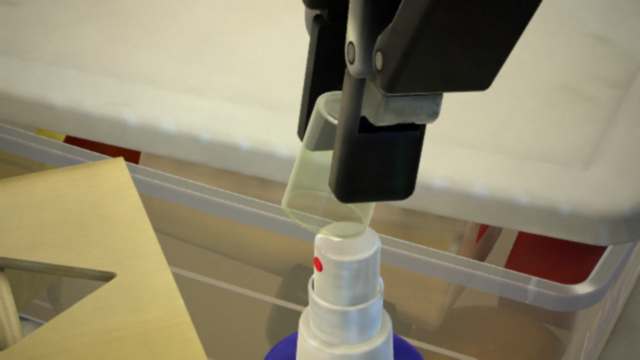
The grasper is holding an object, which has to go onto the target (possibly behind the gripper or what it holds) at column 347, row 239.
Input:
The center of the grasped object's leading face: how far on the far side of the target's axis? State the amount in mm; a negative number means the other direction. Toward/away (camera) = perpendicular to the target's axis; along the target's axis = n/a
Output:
-5.4
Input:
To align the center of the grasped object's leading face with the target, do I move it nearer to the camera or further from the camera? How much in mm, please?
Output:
5.4 mm further
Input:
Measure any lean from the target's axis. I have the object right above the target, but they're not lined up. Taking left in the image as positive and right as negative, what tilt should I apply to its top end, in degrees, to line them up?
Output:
16°
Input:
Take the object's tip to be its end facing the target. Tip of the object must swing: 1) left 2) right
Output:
2
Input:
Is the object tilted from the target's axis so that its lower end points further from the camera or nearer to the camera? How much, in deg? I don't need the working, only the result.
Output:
10 degrees nearer
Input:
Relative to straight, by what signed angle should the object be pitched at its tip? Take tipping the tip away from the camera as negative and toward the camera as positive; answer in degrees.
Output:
-10°
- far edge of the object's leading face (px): (323, 194)
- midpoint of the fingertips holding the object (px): (354, 168)
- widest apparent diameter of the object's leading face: 89 px
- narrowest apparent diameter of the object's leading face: 40 px
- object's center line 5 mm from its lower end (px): (329, 199)
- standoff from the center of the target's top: 12.5 mm
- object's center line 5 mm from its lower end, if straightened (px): (324, 200)
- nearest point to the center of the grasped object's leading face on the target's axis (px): (348, 203)
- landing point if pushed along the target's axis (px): (324, 251)
